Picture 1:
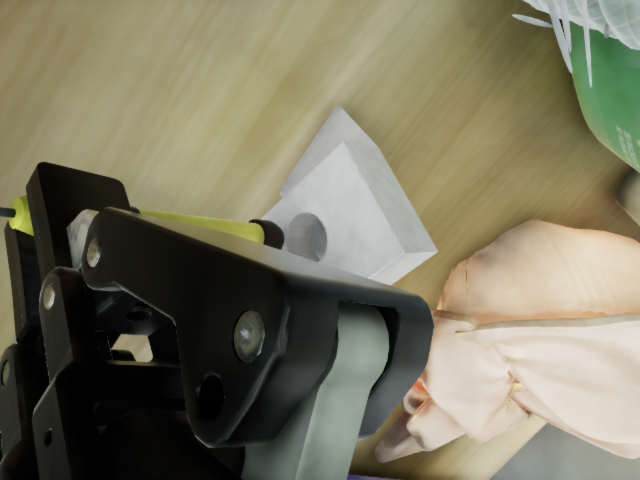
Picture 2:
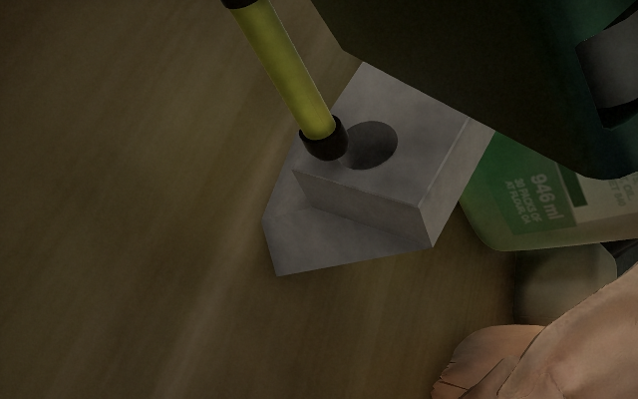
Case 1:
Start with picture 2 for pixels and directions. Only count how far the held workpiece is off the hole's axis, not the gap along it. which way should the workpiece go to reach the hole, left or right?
right
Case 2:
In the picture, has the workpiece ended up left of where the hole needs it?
Yes
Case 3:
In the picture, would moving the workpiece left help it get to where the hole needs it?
No
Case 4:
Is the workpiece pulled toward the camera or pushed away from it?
pulled
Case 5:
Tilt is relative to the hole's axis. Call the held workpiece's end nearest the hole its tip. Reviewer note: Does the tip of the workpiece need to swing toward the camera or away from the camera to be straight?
The tip needs to swing 7° away from the camera.
